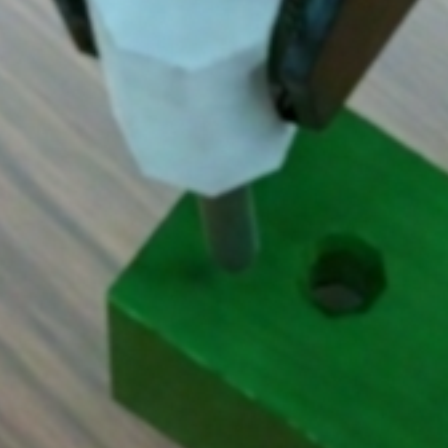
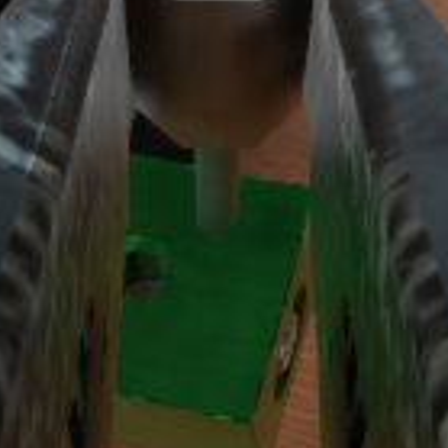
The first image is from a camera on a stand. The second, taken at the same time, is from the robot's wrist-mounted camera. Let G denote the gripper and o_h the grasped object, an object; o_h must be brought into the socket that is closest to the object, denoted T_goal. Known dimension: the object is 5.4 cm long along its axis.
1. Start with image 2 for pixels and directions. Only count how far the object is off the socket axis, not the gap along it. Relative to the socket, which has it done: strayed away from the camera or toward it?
away
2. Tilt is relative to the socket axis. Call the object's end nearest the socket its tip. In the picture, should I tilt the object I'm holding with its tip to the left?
No
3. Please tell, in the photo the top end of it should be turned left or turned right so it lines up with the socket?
left
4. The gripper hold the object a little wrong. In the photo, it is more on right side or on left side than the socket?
Right side
